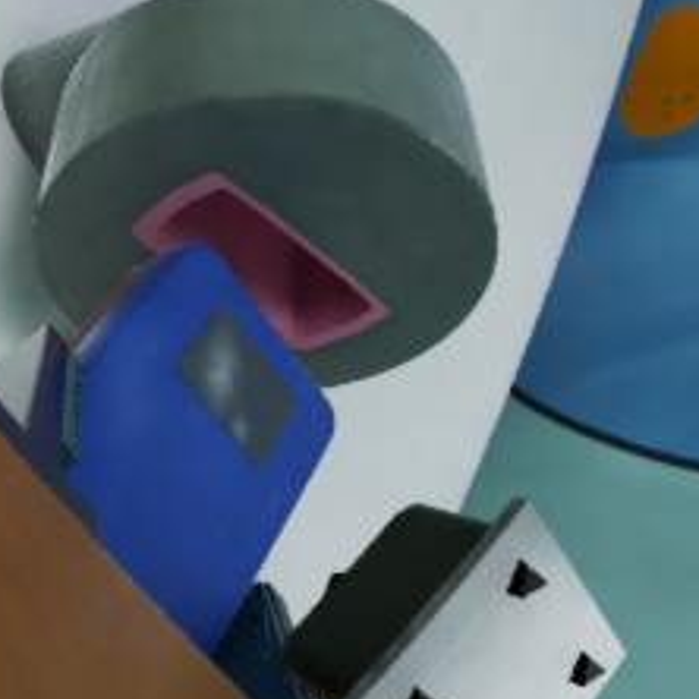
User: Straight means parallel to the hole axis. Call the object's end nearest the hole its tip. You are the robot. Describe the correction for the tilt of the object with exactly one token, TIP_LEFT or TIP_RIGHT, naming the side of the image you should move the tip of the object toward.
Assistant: TIP_LEFT
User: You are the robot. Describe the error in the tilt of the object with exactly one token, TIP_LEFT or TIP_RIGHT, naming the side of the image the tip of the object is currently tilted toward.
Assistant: TIP_RIGHT
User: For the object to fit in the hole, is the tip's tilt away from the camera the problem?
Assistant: Yes
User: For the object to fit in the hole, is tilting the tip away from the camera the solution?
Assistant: No
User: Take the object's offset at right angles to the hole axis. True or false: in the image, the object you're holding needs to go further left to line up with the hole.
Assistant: False
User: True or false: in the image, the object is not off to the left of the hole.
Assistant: False
